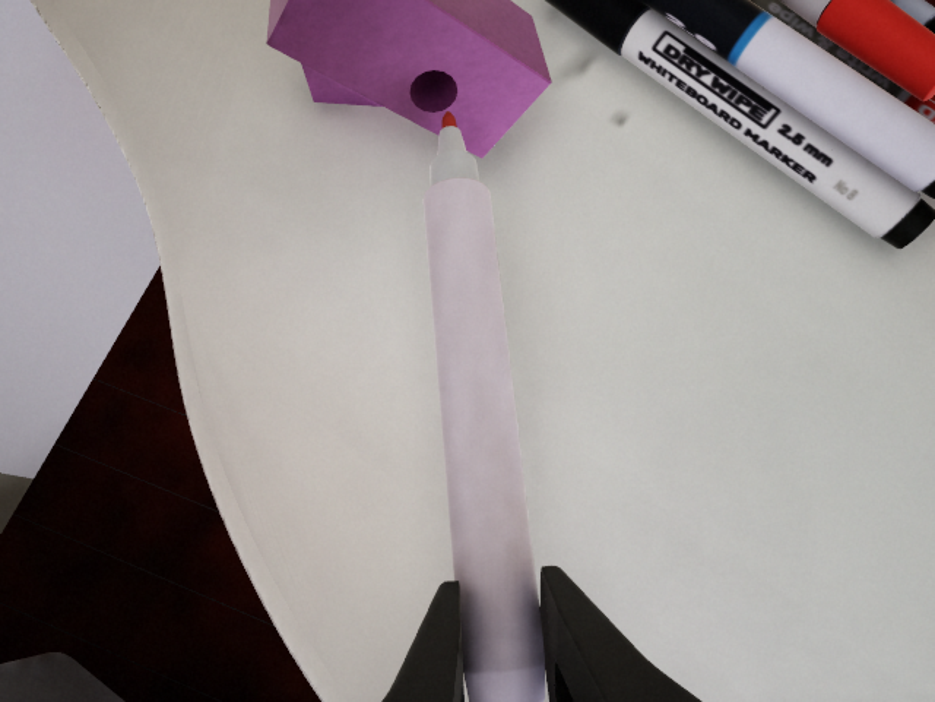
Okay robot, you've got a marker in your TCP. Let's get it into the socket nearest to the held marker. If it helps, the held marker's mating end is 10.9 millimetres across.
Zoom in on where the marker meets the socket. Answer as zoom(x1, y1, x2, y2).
zoom(260, 0, 530, 270)
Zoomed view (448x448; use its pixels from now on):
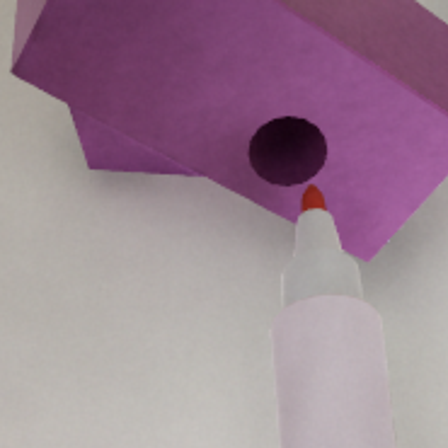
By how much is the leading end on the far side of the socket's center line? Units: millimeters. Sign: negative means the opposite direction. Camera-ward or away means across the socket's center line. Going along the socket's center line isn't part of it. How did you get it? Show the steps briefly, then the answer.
Leading end at x=311, y=186, socket at x=288, y=152
Gap along the axis ≈ 13.7 mm
Pushed straight in, it lands at x=302, y=126
Its miss has a component of 23.3 px closer to the camera
Scale that way ≈ 5.91 px/mm
Offset = 23.3 / 5.91 = 3.9 mm
So: -3.9
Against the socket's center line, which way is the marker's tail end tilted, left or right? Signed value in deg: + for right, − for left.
-2
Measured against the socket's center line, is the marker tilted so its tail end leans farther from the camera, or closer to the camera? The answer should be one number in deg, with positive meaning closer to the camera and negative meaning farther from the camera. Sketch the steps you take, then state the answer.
Leading end at x=311, y=186
30 mm back along its center line: x=329, y=369
If it were straight, that would be at x=335, y=340
The difference has a component of 32.3 px farther from the camera
At about 5.49 px/mm, that's 32.3 / 5.49 = 5.9 mm
Its tail end leans asin(5.9 / 30) = 11° that way, so its leading end points closer to the camera
So: -11
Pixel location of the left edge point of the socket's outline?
x=248, y=158
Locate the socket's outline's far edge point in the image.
x=293, y=186
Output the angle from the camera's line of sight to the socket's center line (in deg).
36
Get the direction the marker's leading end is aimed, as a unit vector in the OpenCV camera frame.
[-0.09, -0.93, 0.34]
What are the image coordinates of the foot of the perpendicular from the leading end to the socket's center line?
x=296, y=212
